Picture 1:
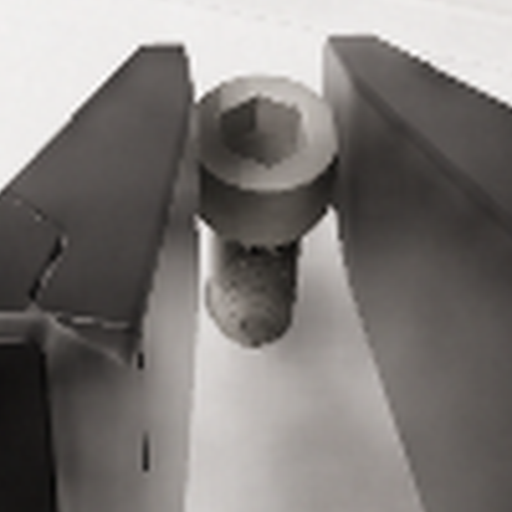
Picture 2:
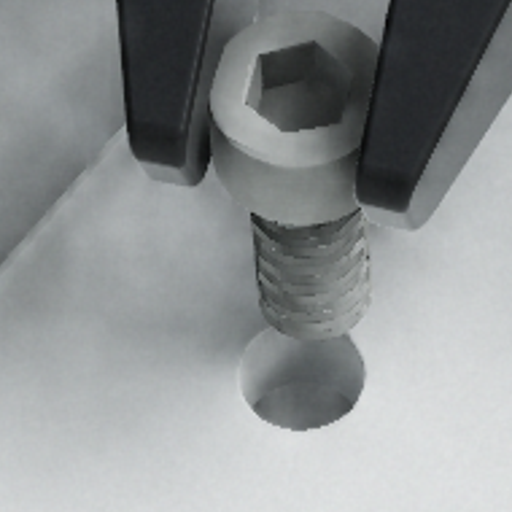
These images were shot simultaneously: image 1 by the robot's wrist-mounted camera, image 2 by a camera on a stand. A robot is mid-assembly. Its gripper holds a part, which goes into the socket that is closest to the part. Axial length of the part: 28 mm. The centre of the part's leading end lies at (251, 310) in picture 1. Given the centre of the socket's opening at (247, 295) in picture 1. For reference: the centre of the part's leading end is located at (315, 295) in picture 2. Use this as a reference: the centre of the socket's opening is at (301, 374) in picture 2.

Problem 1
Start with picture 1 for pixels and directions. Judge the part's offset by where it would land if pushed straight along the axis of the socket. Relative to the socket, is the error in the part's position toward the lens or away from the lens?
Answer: Toward the lens
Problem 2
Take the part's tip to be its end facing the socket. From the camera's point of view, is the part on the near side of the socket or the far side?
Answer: The near side.
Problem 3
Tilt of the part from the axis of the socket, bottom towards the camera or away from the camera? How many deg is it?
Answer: 1° towards
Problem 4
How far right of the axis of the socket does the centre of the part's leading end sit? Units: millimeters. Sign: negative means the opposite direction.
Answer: 0.5
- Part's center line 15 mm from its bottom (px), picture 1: (257, 221)
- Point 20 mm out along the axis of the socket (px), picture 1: (249, 180)
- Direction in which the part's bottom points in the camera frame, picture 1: [0.04, 0.69, 0.72]
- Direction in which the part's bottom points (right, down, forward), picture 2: [0.07, 0.57, 0.82]
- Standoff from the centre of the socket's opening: 4.1 mm
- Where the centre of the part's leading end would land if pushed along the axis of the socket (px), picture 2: (316, 325)
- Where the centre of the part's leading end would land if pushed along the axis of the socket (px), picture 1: (250, 331)
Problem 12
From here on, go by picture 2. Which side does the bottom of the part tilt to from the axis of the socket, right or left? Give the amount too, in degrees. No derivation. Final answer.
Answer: 1° right
